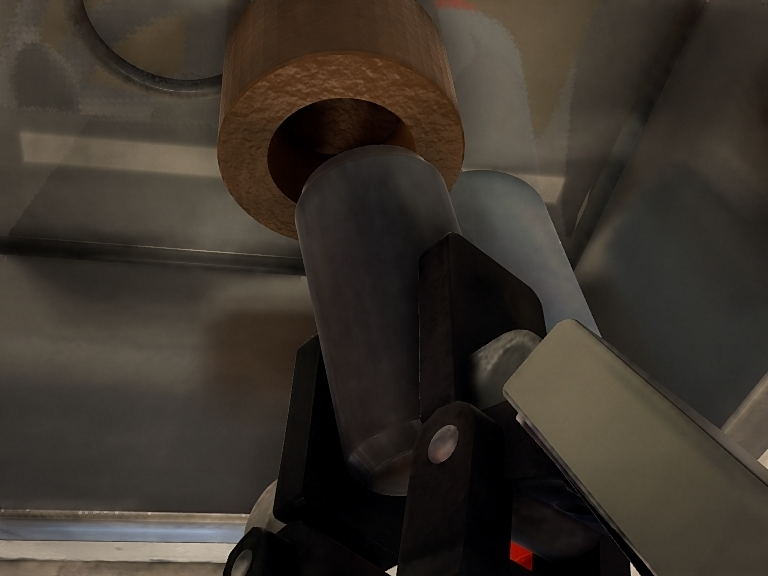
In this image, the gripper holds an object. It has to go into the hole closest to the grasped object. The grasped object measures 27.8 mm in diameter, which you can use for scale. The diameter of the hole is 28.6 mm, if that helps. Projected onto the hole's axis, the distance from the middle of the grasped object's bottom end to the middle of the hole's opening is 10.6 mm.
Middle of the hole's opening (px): (342, 159)
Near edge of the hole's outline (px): (336, 98)
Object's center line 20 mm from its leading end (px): (390, 279)
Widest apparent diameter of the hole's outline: 149 px
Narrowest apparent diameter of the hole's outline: 116 px
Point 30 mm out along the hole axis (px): (350, 273)
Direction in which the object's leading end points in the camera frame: [-0.21, -0.83, 0.51]
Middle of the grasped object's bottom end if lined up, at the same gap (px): (345, 197)
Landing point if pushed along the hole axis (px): (362, 151)
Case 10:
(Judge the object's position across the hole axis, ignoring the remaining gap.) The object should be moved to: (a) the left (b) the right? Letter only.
a
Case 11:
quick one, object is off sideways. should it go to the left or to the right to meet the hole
to the left
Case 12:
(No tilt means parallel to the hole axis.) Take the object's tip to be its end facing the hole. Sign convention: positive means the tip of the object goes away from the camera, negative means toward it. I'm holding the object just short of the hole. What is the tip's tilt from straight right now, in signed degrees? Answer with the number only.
-11
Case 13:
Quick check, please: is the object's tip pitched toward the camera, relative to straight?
Yes
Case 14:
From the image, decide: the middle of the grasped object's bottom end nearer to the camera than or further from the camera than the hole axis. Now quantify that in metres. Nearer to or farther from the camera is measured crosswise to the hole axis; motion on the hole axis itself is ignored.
0.0017 m nearer
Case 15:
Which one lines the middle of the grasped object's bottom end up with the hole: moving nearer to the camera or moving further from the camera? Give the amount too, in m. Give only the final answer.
0.0017 m further
